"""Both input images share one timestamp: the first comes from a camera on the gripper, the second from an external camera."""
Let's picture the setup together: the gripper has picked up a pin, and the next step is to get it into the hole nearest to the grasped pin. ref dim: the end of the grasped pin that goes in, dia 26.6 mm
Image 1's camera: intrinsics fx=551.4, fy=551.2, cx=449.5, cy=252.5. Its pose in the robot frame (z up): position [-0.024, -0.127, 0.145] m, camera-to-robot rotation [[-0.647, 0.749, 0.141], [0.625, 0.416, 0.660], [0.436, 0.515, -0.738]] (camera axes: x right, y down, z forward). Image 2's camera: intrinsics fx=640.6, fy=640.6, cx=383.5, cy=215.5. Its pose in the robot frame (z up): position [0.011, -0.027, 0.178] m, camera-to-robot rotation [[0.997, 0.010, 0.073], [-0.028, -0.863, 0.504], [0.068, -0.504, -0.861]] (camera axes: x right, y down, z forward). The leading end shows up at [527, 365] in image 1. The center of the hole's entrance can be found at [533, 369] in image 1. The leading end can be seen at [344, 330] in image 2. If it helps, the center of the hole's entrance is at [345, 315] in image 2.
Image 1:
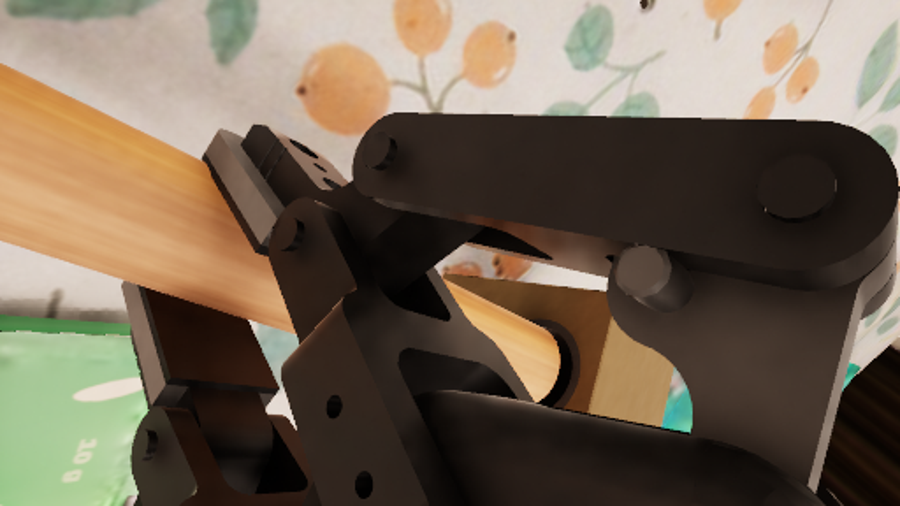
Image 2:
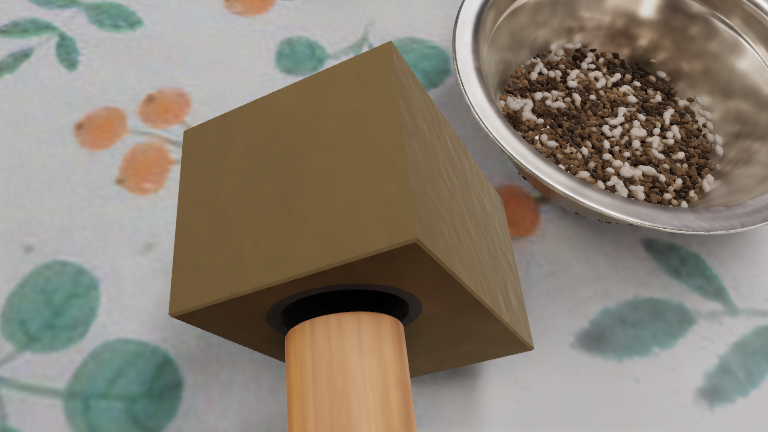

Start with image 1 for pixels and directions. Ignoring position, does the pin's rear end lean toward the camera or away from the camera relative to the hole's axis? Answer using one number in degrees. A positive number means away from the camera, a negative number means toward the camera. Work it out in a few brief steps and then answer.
If it were straight, the pin would be seen about 37° from end-on
It's seen about 40° from end-on
Its rear end leans 40 - 37 = 3° away from the camera, so its leading end points toward the camera
So: +3

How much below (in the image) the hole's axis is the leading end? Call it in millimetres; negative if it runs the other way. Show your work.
Leading end at [527, 365], hole at [533, 369]
Gap along the axis ≈ 3.4 mm
Pushed straight in, it lands at [533, 368]
Its miss has a component of 1.2 px up in the image
Scale that way ≈ 3.05 px/mm
Offset = 1.2 / 3.05 = 0.4 mm
So: -0.4
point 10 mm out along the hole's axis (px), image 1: [515, 361]
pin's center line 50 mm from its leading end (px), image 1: [415, 320]
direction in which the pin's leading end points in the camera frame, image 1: [0.69, 0.37, 0.62]
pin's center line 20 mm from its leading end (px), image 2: [352, 423]
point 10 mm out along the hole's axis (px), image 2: [347, 359]
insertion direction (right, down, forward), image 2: [-0.09, -0.86, 0.50]
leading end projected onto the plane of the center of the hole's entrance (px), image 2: [343, 316]
